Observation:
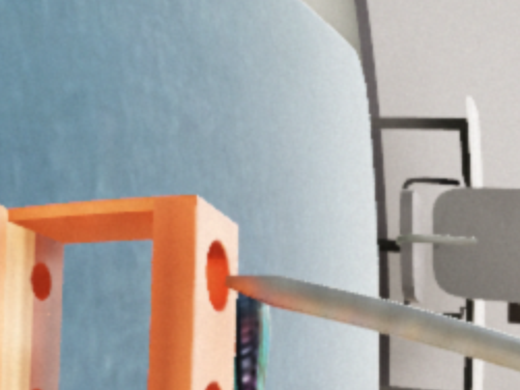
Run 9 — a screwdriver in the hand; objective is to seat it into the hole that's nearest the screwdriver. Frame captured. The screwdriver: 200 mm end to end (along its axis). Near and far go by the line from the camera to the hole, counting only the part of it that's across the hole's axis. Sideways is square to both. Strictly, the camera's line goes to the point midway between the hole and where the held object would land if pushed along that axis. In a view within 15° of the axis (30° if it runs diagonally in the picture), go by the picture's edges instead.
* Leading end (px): [225, 280]
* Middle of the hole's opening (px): [218, 276]
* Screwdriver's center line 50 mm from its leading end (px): [502, 349]
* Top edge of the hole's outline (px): [217, 240]
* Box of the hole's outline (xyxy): [206, 240, 229, 311]
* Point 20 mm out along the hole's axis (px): [330, 278]
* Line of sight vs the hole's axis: 71 degrees
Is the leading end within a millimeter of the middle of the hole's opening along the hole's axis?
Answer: Yes
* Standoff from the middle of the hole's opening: 0.8 mm
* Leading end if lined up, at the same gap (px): [222, 276]
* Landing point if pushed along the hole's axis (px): [221, 280]
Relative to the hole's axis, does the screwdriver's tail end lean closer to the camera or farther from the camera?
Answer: Farther
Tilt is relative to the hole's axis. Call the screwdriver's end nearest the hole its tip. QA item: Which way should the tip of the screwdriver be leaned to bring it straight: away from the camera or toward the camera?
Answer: The tip should be leaned 11° away from the camera.
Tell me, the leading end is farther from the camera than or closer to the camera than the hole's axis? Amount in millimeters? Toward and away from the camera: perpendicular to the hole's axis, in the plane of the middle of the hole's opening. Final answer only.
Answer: Farther, 1.5 mm
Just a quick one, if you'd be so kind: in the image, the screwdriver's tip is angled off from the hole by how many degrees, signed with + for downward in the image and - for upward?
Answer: -11°
